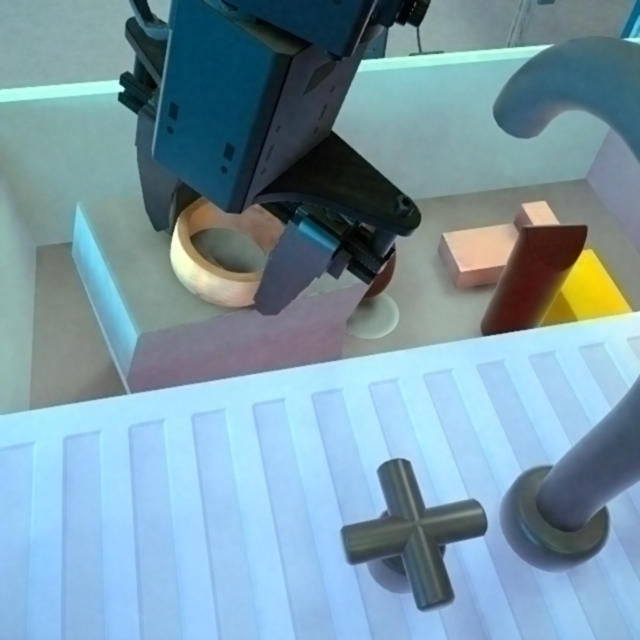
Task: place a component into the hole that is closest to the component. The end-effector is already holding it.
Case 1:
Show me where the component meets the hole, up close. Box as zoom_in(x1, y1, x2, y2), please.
zoom_in(40, 190, 390, 540)
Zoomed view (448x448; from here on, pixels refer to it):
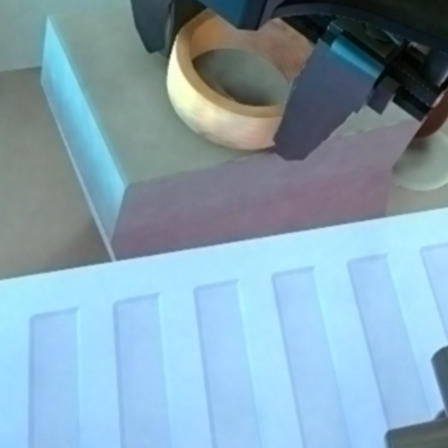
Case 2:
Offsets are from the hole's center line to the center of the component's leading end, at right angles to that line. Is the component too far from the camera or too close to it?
Too close to the camera, by 17.9 mm.
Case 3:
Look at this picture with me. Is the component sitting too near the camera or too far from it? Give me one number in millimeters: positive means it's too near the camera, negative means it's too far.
+17.9 mm
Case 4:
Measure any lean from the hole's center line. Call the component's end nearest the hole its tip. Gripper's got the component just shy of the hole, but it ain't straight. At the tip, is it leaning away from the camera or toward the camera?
Away
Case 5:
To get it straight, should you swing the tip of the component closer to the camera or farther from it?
closer
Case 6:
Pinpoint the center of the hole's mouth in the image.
(275, 64)
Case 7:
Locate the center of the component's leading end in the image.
(237, 92)
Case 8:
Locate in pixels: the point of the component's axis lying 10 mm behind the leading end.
(245, 69)
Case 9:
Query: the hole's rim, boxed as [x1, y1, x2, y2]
[206, 14, 339, 119]
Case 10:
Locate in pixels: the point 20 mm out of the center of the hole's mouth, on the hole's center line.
(294, 17)
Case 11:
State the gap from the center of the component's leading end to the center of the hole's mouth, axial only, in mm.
1.6
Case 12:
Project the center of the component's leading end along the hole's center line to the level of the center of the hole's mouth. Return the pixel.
(236, 95)
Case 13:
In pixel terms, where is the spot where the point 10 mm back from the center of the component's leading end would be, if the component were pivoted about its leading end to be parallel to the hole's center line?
(246, 68)
